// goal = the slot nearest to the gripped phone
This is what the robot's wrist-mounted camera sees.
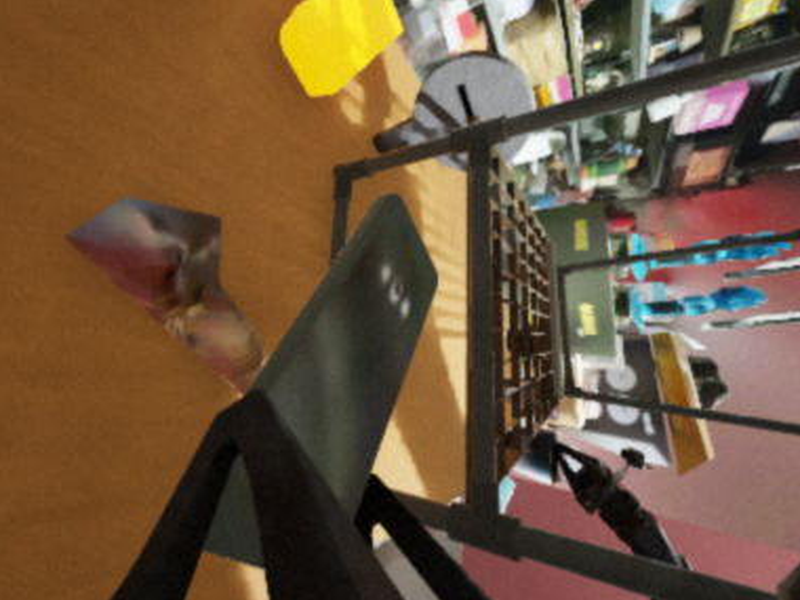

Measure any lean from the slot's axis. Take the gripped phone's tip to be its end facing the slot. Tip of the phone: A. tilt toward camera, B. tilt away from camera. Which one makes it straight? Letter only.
A
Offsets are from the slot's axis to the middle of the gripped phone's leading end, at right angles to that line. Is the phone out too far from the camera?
No
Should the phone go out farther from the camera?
Yes
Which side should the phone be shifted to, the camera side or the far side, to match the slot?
The far side, 17.8 mm.
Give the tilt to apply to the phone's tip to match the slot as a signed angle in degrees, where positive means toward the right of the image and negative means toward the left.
-2°
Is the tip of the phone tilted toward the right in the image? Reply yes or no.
yes
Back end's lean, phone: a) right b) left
b
